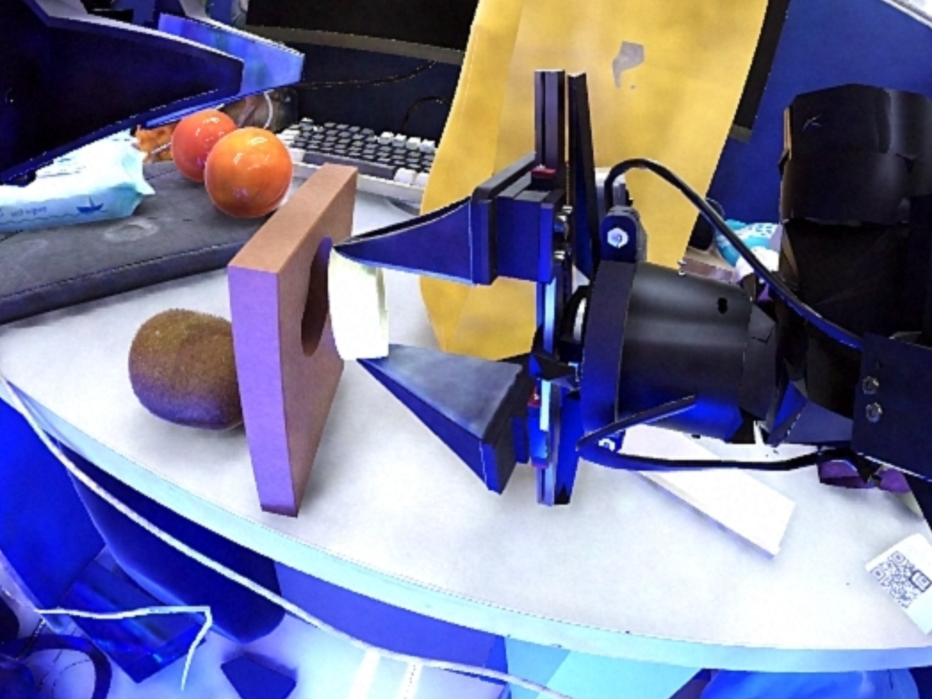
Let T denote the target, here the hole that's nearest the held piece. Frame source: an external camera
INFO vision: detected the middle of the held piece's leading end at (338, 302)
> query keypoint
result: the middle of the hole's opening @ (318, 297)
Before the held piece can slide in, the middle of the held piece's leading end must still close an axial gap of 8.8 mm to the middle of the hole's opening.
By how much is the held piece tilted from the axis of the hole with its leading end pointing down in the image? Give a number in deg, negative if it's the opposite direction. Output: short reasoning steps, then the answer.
Leading end at (338, 302)
10 mm back along its center line: (363, 299)
If it were straight, that would be at (362, 306)
The difference has a component of 6.2 px up in the image
At about 2.52 px/mm, that's 6.2 / 2.52 = 2.5 mm
Its rear end leans asin(2.5 / 10) = 14° that way, so its leading end points down in the image
Answer: 14
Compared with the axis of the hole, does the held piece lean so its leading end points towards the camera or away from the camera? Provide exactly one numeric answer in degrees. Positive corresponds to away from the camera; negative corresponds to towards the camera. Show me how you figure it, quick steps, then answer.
If it were straight, the held piece would be seen about 80° from end-on
It's seen about 81° from end-on
Its rear end leans 81 - 80 = 1° away from the camera, so its leading end points towards the camera
Answer: -1
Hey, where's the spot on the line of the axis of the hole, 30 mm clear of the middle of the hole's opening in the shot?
(390, 308)
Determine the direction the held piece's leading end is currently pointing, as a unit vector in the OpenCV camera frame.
[-0.98, 0.09, -0.20]
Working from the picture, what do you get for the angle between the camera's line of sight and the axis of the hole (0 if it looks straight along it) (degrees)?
77
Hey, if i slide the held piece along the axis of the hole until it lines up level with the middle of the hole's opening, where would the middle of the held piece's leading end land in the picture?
(318, 298)
